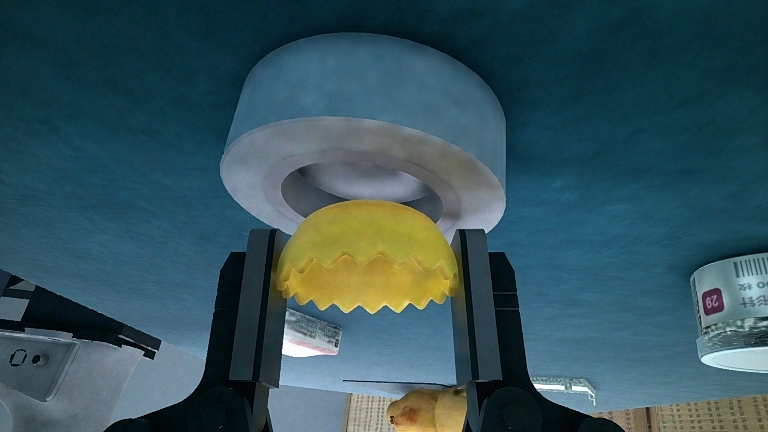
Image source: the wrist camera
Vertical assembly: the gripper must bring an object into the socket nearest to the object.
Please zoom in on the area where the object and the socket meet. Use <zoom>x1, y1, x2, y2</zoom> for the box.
<zoom>230, 100, 530, 400</zoom>
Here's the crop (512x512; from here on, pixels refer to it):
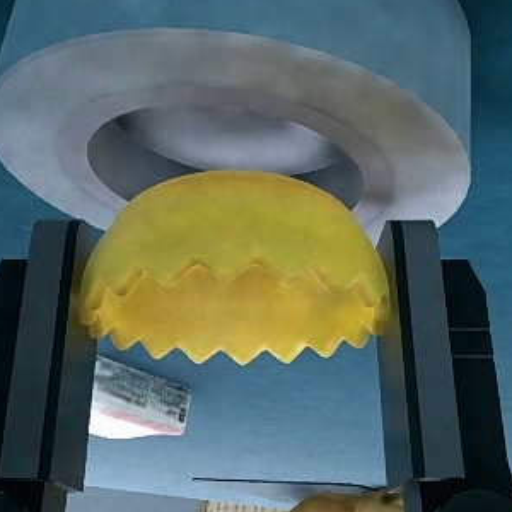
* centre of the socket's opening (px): (225, 178)
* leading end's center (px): (237, 205)
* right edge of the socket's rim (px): (362, 198)
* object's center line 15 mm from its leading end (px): (236, 294)
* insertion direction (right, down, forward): [0.11, -0.90, 0.42]
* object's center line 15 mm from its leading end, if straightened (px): (225, 293)

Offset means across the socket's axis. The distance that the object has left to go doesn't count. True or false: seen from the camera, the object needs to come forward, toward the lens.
False

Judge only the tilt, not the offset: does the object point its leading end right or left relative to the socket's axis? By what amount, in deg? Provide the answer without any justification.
7 degrees left
